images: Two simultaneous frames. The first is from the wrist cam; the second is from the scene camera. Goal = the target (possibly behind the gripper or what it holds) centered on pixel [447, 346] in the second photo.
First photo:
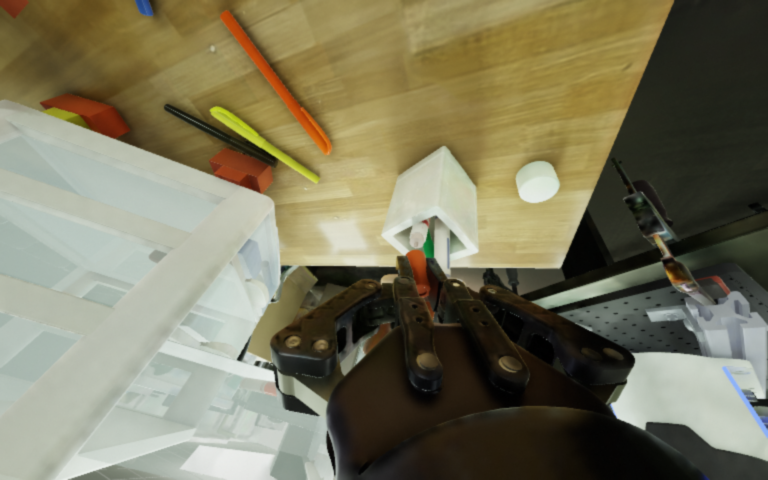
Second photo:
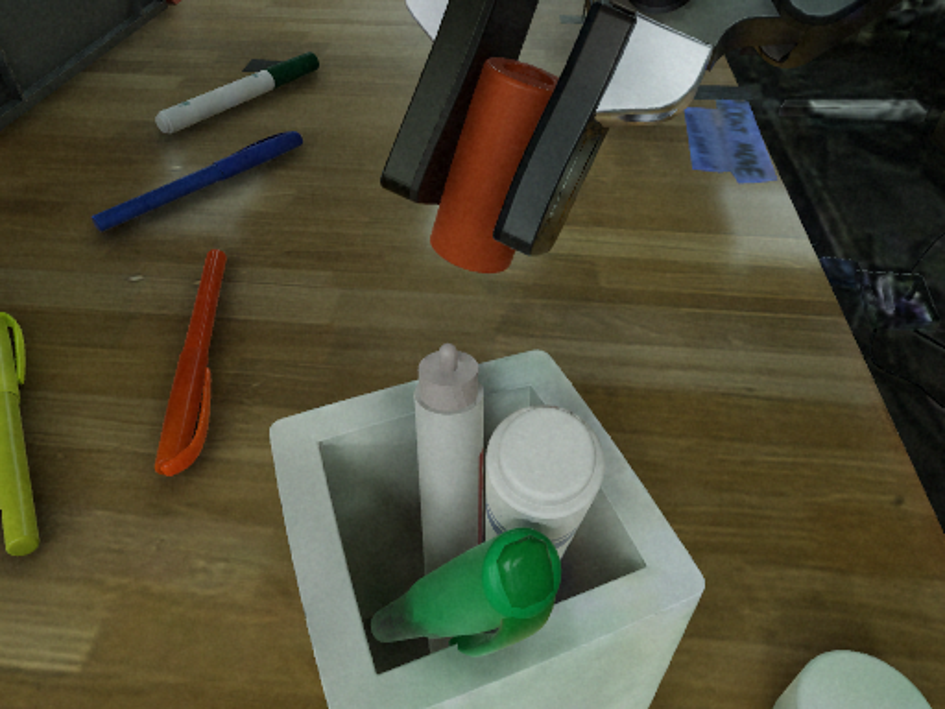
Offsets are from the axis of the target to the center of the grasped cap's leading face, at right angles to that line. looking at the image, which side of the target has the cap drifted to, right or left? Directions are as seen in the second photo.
right
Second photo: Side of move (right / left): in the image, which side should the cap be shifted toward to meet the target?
Left
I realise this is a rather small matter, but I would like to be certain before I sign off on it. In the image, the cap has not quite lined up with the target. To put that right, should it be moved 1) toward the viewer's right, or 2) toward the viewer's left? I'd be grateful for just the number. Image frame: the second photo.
2
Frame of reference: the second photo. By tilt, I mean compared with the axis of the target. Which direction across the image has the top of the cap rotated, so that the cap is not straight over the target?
Right
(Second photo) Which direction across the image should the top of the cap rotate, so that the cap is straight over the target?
Left
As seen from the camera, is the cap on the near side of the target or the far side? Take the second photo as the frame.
far
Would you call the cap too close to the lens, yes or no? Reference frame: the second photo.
No
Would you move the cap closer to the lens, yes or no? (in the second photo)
Yes
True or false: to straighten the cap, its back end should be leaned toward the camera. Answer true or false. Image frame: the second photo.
true
